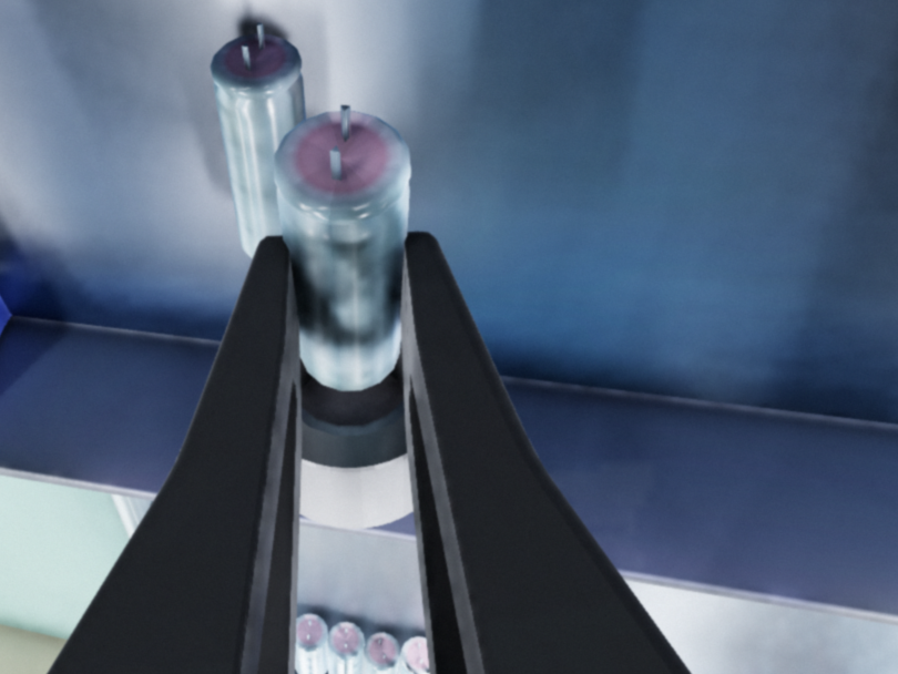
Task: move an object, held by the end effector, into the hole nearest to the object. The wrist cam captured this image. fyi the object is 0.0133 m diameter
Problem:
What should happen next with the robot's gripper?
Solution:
Swing the object's rear end 7.4° farther from the camera, pivoting on its leading end. Shift the object 2.1 mm closer to the camera. Then slide it straight in.
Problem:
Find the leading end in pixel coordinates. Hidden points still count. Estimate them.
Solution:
(349, 348)
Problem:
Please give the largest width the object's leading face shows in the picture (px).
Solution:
101
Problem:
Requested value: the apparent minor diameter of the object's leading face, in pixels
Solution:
88
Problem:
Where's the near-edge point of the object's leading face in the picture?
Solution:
(352, 394)
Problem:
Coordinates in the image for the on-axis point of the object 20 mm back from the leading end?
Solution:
(346, 268)
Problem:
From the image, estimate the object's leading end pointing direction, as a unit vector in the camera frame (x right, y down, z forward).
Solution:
[0.06, 0.54, 0.84]
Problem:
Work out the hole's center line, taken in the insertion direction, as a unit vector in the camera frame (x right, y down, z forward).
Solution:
[0.08, 0.64, 0.77]
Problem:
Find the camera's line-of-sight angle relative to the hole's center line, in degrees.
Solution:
33.3
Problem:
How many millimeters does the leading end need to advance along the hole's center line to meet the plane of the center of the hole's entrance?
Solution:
2.6 mm
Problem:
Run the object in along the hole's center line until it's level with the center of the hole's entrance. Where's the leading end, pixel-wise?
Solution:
(350, 358)
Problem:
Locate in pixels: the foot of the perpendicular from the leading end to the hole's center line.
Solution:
(348, 361)
